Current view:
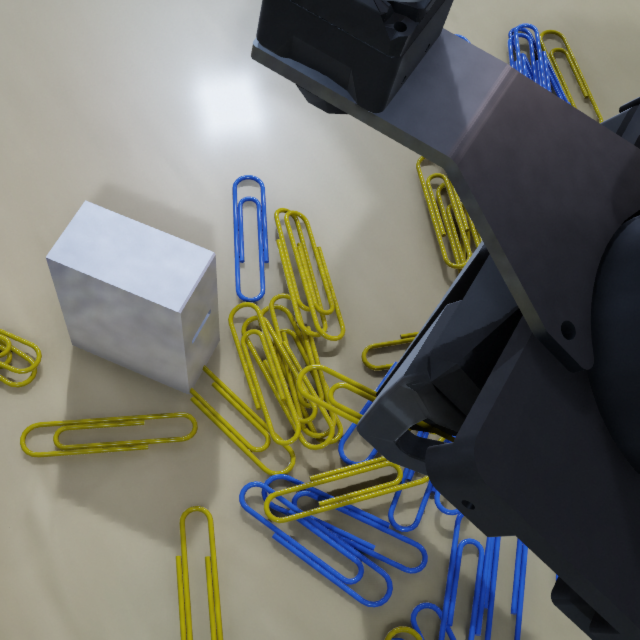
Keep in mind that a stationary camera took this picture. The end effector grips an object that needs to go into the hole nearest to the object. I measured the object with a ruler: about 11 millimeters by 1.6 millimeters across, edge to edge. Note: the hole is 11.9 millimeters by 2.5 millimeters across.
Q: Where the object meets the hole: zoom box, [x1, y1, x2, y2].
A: [130, 160, 440, 470]
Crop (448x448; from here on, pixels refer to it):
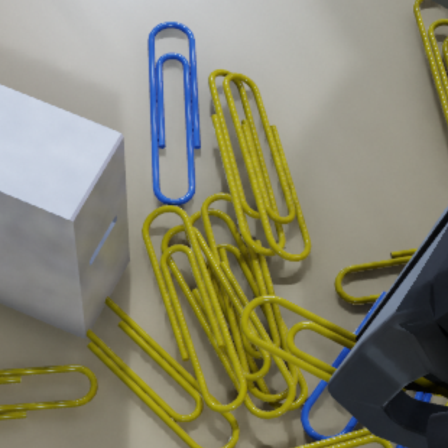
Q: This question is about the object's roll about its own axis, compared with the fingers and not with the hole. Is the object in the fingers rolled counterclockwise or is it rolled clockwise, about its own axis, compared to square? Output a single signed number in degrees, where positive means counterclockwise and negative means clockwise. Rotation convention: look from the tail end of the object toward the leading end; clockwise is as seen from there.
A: 5
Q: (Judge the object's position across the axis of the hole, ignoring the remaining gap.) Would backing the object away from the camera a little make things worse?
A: No
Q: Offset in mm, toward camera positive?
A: 5.5 mm
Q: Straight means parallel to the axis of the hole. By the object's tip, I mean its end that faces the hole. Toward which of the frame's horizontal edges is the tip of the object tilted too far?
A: Toward the top edge
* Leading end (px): [243, 308]
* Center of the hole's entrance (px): [103, 240]
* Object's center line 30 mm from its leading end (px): [387, 381]
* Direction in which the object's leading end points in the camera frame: [-0.88, -0.43, 0.21]
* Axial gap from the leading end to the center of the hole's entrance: 31.5 mm
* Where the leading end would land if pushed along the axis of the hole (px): [92, 246]
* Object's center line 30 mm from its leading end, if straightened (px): [392, 370]
